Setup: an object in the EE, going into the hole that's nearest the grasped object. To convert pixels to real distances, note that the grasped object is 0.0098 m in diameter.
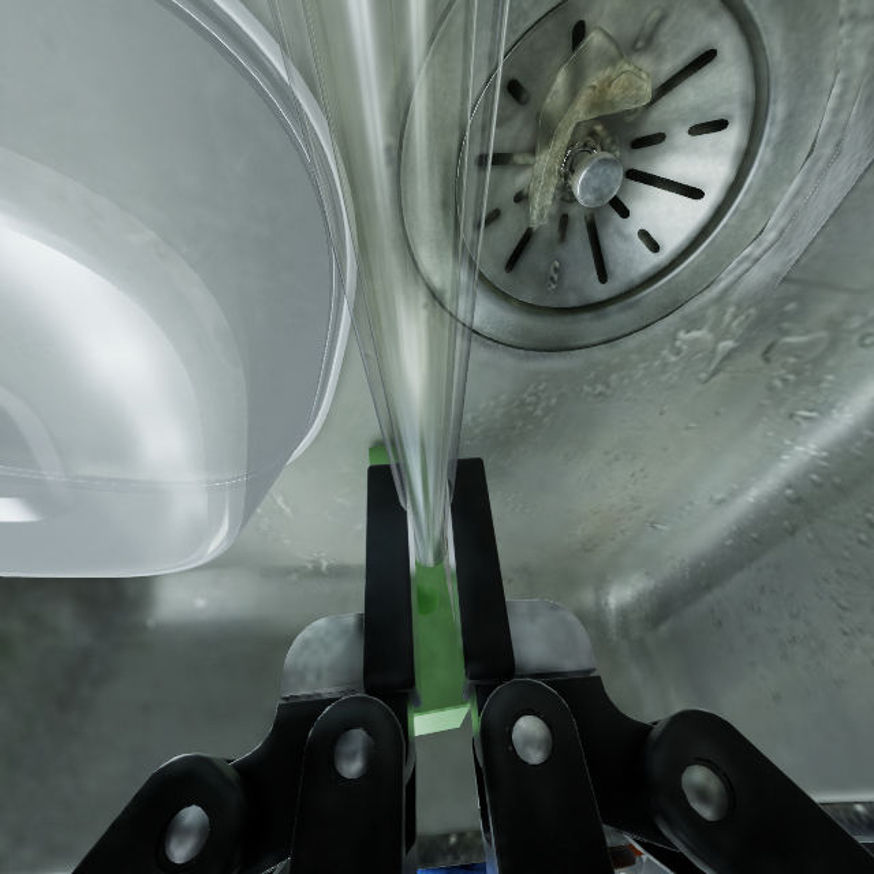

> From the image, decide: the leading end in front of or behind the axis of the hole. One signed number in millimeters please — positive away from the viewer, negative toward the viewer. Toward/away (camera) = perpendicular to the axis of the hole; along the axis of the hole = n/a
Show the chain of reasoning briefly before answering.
Leading end at (430, 549), hole at (423, 599)
Gap along the axis ≈ 34.0 mm
Pushed straight in, it lands at (427, 594)
Its miss has a component of 5.0 px away from the viewer
Scale that way ≈ 2.91 px/mm
Offset = 5.0 / 2.91 = 1.7 mm
=> 1.7
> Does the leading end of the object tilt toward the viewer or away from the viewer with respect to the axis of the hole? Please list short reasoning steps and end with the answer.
If it were straight, the object would be seen about 26° from end-on
It's seen about 11° from end-on
Its back end leans 26 - 11 = 15° toward the viewer, so its leading end points away from the viewer
=> away
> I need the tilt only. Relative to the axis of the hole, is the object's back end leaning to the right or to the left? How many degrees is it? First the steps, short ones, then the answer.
Leading end at (430, 549)
50 mm back along its center line: (426, 495)
If it were straight, that would be at (435, 434)
The difference has a component of 7.1 px to the left
At about 5.29 px/mm, that's 7.1 / 5.29 = 1.3 mm
Its back end leans asin(1.3 / 50) = 1° that way, so its leading end points to the right
=> left, 1°
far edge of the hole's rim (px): (424, 584)
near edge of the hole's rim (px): (422, 615)
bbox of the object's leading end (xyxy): [412, 532, 447, 567]
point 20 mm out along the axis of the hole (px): (424, 575)
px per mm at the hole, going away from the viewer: 2.9
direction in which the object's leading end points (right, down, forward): [0.00, 0.43, 0.90]
